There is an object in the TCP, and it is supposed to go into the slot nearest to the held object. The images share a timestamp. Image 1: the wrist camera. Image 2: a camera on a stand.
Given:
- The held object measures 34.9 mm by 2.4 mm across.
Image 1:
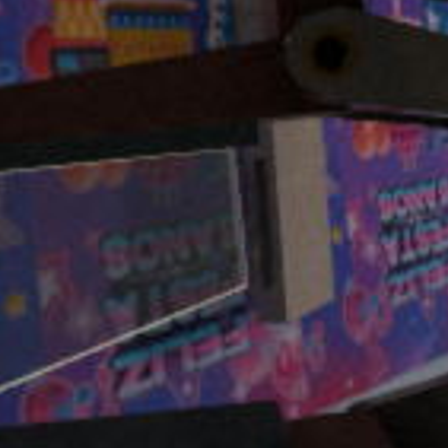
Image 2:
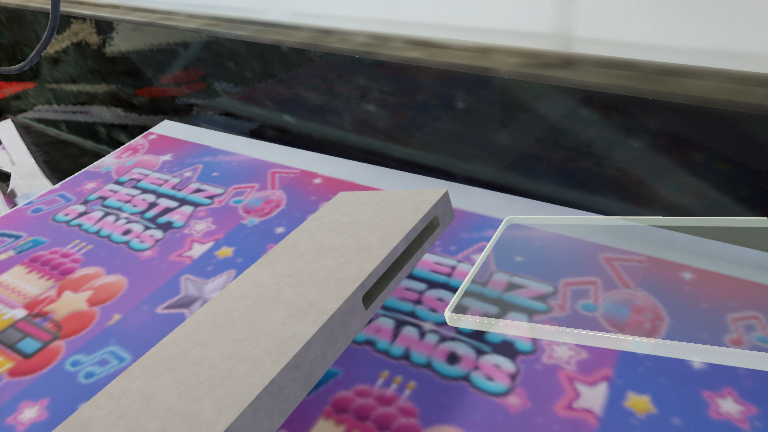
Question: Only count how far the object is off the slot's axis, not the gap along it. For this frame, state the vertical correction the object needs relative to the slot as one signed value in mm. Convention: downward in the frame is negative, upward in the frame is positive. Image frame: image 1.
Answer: -3.7 mm

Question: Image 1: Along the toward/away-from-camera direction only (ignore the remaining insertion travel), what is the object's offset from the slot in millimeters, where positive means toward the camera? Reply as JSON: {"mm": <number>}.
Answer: {"mm": 3.5}

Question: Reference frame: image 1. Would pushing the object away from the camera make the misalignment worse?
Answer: No

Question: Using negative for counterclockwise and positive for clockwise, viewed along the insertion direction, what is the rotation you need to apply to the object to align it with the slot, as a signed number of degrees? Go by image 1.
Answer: +1.7°

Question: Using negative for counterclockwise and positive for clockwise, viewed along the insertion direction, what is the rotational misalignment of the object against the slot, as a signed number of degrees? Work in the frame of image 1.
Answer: -1.7°

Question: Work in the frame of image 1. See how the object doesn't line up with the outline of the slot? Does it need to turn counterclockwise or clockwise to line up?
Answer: clockwise
